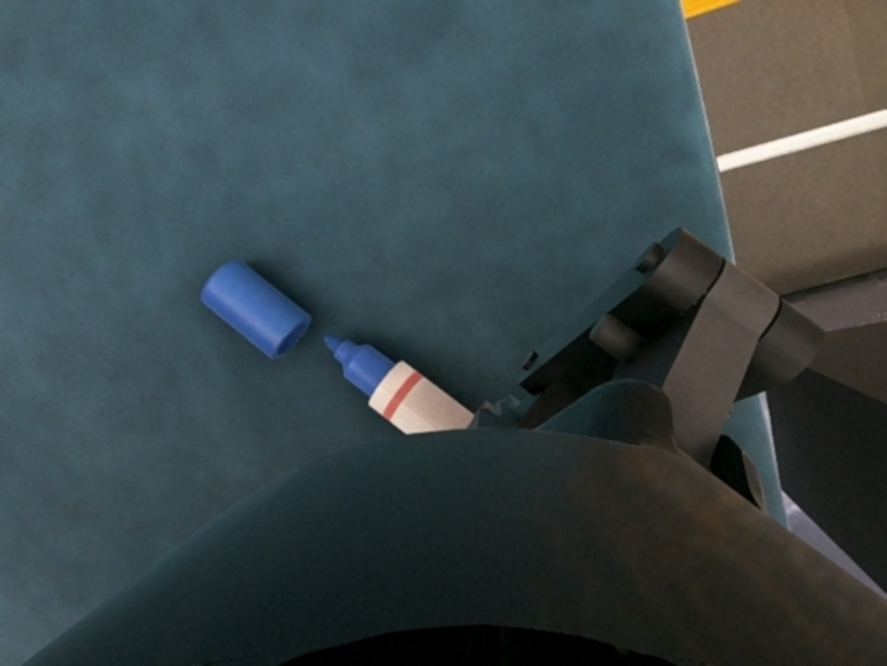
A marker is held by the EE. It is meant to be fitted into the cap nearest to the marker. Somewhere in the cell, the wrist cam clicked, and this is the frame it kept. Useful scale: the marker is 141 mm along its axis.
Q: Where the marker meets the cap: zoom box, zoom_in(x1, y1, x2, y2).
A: zoom_in(230, 230, 420, 420)
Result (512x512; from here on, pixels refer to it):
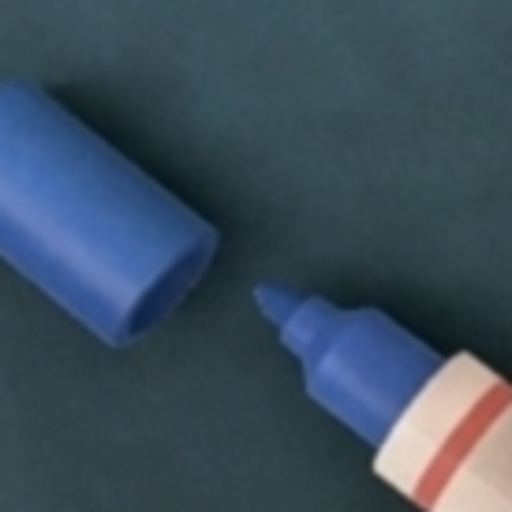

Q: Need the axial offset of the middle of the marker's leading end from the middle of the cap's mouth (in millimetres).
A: 8

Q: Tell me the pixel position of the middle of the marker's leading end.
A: (257, 286)

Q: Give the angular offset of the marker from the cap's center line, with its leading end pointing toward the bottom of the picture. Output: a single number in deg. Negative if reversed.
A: 1

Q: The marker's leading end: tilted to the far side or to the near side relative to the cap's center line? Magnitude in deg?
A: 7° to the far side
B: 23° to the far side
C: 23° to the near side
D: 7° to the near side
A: A

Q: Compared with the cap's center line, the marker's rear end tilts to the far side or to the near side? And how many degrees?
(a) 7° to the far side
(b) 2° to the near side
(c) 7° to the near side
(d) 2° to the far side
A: c

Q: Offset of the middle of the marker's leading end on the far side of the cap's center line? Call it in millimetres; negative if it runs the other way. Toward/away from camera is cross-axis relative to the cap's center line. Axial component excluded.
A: -2

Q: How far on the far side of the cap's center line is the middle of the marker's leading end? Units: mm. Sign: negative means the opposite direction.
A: -2

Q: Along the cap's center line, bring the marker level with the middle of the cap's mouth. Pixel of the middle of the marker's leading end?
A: (205, 243)

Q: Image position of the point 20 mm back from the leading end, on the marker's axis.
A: (384, 383)

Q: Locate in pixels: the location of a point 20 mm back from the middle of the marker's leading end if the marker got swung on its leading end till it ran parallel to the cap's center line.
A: (383, 387)

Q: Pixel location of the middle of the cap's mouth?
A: (168, 290)
